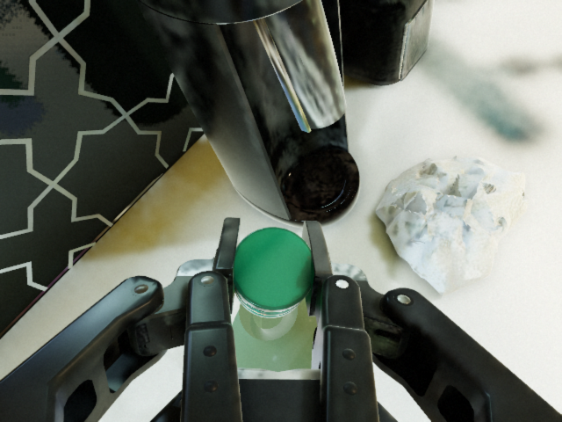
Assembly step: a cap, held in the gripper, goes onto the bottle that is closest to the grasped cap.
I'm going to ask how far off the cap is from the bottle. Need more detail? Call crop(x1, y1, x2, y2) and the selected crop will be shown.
crop(180, 190, 370, 380)
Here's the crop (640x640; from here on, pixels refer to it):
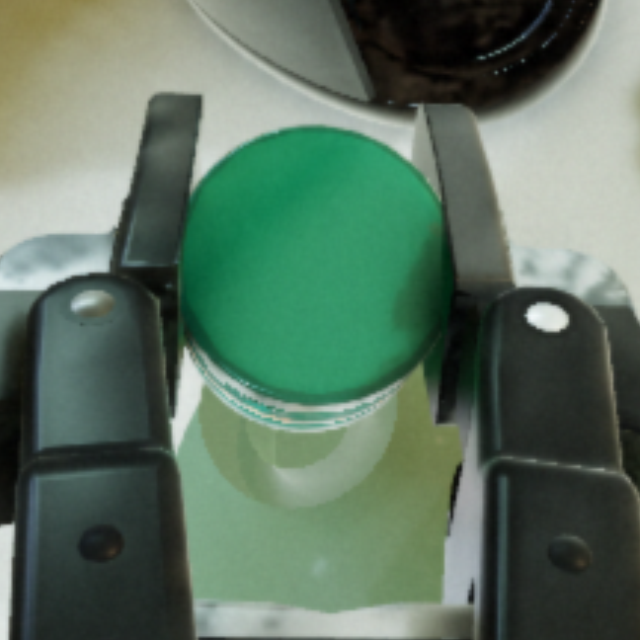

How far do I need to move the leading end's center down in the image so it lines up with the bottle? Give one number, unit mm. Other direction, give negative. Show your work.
Leading end at (304, 304), bottle at (297, 401)
Gap along the axis ≈ 4.4 mm
Pushed straight on, it lands at (311, 314)
Its miss has a component of 86.0 px up in the image
Scale that way ≈ 7.87 px/mm
Offset = 86.0 / 7.87 = 10.9 mm
Final answer: 10.9

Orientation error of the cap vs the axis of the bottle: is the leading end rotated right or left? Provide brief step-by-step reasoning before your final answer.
Leading end at (304, 304)
20 mm back along its center line: (314, 264)
If it were straight, that would be at (268, 252)
The difference has a component of 45.7 px right
At about 8.87 px/mm, that's 45.7 / 8.87 = 5.2 mm
Its tail end leans asin(5.2 / 20) = 15° that way, so its leading end points left
Final answer: Left

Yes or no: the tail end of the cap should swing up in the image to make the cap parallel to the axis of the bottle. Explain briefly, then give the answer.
Leading end at (304, 304)
20 mm back along its center line: (314, 264)
If it were straight, that would be at (268, 252)
The difference has a component of 11.8 px down in the image
At about 8.67 px/mm, that's 11.8 / 8.67 = 1.4 mm
Its tail end leans asin(1.4 / 20) = 4° that way, so its leading end points up in the image
Final answer: Yes
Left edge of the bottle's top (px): (198, 405)
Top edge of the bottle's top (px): (298, 301)
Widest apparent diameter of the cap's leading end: 248 px
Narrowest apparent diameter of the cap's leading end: 244 px
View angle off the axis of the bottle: 17°
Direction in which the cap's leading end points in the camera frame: [-0.08, 0.40, 0.91]
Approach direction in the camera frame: [0.18, 0.46, 0.87]
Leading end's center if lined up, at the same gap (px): (289, 393)
